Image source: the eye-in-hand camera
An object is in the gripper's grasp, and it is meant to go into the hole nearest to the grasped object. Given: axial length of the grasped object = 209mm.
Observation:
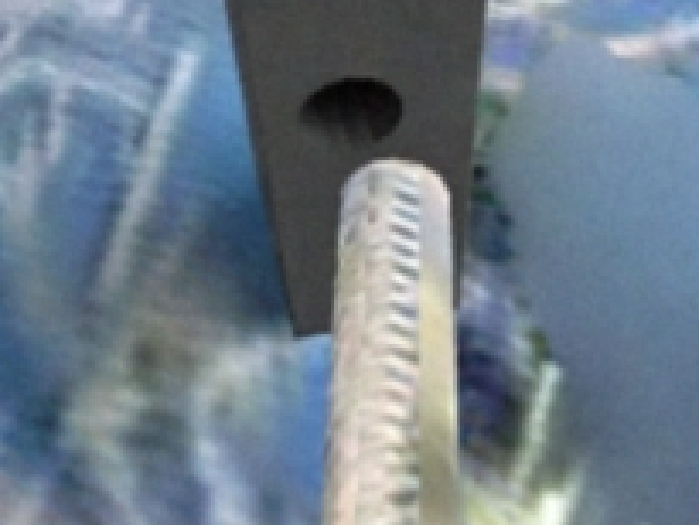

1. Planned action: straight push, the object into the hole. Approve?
Not yet. Tilt the object's rear end 11° right and 13° away from the camera, pivoting on its leading end. Shift the object 3.0 mm left. Then guide it straight in.
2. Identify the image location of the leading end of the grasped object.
(396, 200)
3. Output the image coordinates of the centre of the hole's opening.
(350, 116)
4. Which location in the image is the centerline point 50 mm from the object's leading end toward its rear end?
(391, 420)
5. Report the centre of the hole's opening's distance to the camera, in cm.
19.6 cm
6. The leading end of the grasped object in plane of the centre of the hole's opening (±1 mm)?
no
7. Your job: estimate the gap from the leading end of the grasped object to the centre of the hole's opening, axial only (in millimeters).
23.5 mm
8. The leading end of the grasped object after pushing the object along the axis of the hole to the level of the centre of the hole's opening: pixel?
(366, 111)
